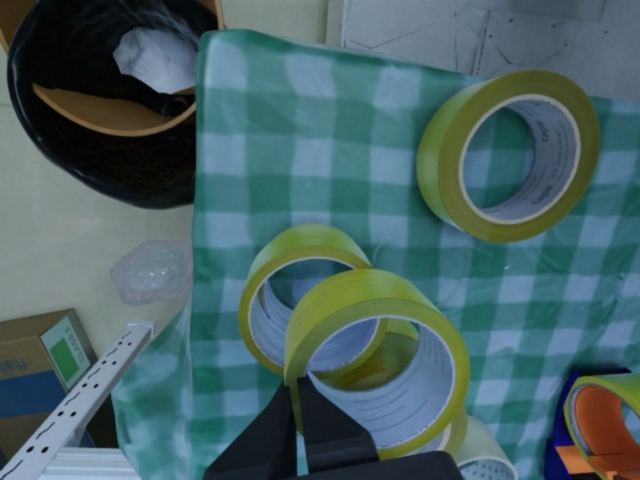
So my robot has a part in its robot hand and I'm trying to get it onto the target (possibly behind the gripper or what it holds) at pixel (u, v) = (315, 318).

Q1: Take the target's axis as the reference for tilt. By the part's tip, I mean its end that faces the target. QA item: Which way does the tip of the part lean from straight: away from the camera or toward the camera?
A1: The tip leans 3° away from the camera.
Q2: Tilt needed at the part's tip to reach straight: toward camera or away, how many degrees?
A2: Toward, 3°
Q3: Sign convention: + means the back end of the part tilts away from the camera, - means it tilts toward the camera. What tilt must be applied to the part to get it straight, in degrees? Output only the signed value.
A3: +3
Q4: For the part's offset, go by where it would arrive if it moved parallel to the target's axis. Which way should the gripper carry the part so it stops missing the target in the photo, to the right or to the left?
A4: It should carry it to the left.
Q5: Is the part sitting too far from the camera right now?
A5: Yes
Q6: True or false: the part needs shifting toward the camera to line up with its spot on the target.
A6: True
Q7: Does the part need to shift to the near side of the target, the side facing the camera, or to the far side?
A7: near
